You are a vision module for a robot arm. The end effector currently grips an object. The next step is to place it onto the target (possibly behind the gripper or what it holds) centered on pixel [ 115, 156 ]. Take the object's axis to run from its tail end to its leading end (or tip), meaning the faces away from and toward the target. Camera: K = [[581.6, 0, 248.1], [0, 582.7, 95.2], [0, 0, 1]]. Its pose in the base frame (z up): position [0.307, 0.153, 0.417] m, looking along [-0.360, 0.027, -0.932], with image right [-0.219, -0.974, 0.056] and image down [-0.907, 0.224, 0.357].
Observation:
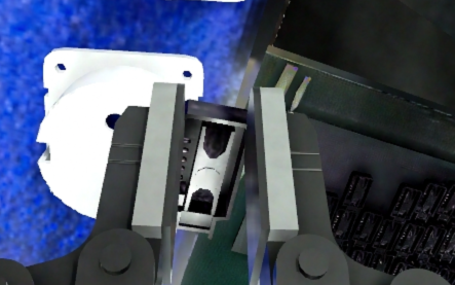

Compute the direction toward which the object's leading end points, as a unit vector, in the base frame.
[0.10, -0.03, -0.99]

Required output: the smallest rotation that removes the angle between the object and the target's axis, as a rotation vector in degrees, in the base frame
[2, 6, 0]

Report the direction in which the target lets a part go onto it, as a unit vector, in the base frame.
[0.00, 0.00, -1.00]

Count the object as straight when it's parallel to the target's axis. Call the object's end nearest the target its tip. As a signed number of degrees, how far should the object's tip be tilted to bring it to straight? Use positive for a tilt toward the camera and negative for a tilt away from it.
-6°

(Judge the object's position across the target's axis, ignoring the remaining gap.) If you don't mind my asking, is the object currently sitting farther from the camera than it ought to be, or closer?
closer

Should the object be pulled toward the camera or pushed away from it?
pushed

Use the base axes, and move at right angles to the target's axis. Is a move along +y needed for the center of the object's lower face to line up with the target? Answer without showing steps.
yes
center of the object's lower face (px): (204, 161)
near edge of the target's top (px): (127, 83)
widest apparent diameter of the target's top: 157 px
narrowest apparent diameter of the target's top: 138 px
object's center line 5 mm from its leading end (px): (204, 172)
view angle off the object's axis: 33°
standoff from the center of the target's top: 7.6 mm
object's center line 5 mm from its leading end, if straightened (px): (204, 170)
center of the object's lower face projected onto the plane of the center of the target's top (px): (205, 147)
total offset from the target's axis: 23.9 mm
